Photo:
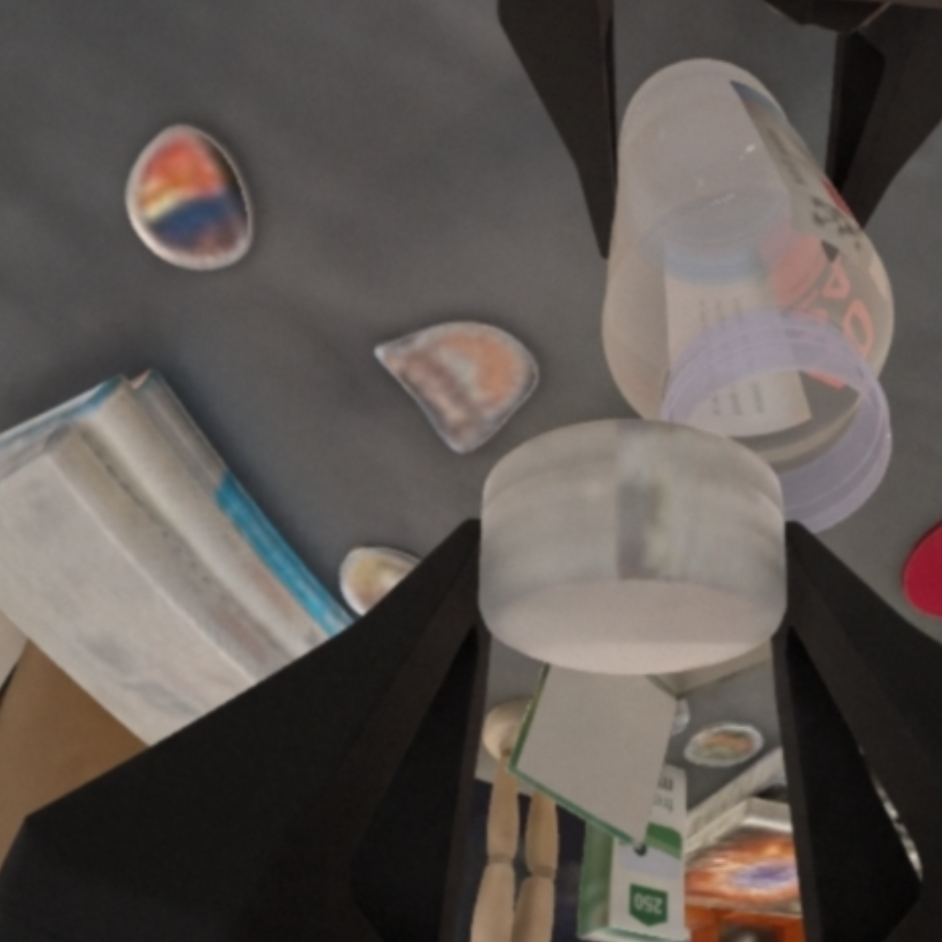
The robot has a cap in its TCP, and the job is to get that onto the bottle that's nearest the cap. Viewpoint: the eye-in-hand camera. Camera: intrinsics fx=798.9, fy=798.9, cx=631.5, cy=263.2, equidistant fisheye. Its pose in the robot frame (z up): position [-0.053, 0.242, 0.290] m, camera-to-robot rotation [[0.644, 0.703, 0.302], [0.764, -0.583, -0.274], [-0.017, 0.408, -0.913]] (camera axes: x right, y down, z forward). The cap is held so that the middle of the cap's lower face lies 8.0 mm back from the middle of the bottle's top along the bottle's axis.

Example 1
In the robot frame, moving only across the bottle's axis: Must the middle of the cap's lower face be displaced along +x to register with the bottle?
yes

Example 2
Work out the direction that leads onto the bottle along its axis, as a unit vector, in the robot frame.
[0.00, 0.00, -1.00]

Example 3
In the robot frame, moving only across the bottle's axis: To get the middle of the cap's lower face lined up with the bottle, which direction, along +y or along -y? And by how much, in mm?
+y, 17.4 mm

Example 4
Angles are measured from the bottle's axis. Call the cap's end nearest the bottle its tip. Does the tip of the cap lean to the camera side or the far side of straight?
It leans to the camera side, by 18°.

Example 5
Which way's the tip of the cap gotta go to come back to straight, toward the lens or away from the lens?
Away

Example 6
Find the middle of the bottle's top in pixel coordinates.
[781, 462]

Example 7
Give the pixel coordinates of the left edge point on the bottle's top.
[666, 474]

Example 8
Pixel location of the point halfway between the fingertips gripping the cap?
[632, 555]

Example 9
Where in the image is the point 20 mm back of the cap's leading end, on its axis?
[632, 630]

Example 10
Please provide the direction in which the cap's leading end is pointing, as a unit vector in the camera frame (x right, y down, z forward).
[0.00, -0.68, 0.74]

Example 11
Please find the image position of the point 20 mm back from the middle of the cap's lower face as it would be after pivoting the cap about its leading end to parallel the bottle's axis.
[630, 604]

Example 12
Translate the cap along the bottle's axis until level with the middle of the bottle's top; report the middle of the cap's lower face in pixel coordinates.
[633, 465]
